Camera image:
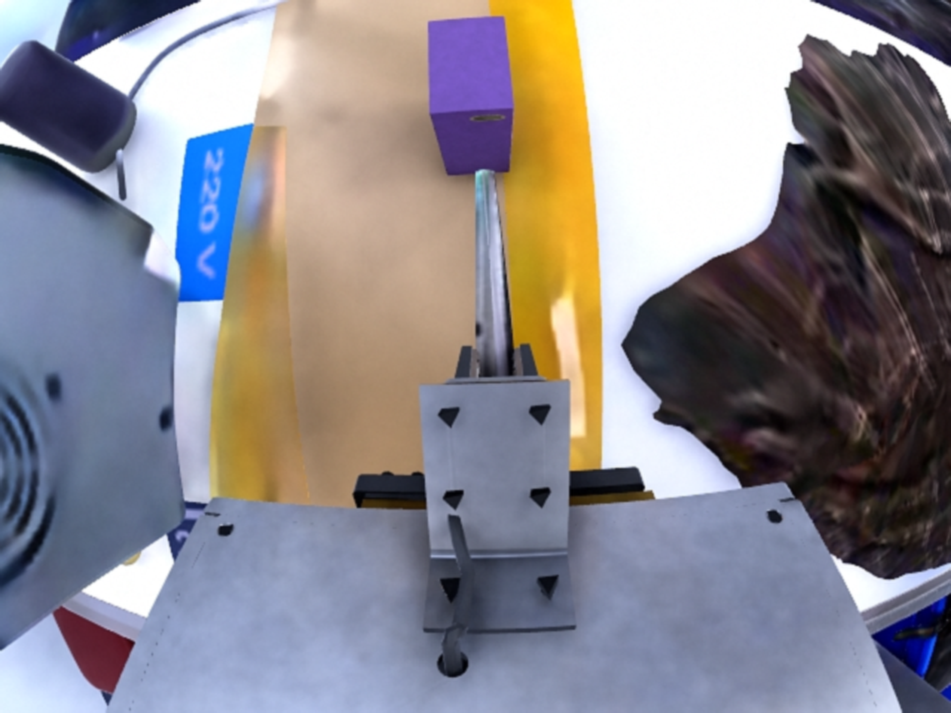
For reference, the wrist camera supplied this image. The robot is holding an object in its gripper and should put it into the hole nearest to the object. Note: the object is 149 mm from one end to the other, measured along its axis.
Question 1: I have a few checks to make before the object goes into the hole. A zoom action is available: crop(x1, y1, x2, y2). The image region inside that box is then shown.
crop(400, 100, 570, 270)
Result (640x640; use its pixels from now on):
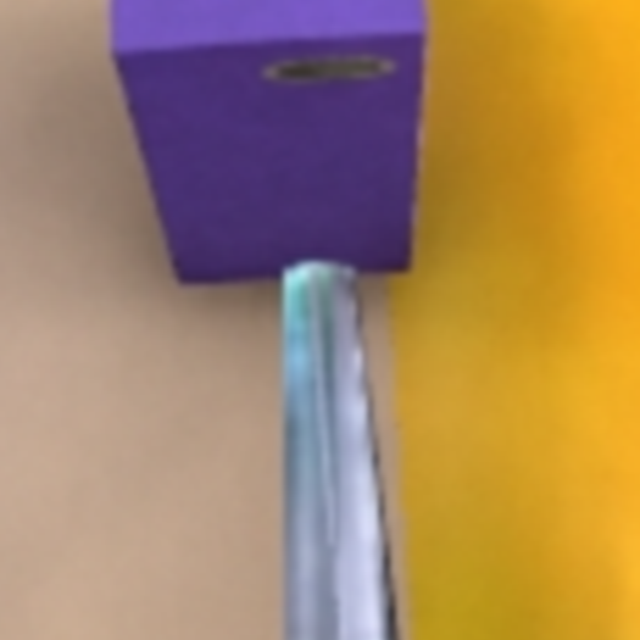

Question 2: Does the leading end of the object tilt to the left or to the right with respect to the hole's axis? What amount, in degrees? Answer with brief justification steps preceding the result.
Leading end at (318, 263)
30 mm back along its center line: (333, 527)
If it were straight, that would be at (334, 522)
The difference has a component of 0.7 px to the left
At about 9.38 px/mm, that's 0.7 / 9.38 = 0.1 mm
Its back end leans asin(0.1 / 30) = 0° that way
So: 0°

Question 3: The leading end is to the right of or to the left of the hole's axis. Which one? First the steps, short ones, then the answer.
Leading end at (318, 263), hole at (329, 69)
Gap along the axis ≈ 24.8 mm
Pushed straight in, it lands at (306, 71)
Its miss has a component of 23.4 px to the left
Scale that way ≈ 8.8 px/mm
Offset = 23.4 / 8.8 = 2.7 mm
So: left

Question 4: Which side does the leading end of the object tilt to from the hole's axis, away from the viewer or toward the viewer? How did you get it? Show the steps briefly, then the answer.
If it were straight, the object would be seen about 67° from end-on
It's seen about 72° from end-on
Its back end leans 72 - 67 = 5° away from the viewer, so its leading end points toward the viewer
So: toward
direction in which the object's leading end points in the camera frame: [-0.05, -0.99, -0.09]
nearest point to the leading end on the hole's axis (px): (342, 261)
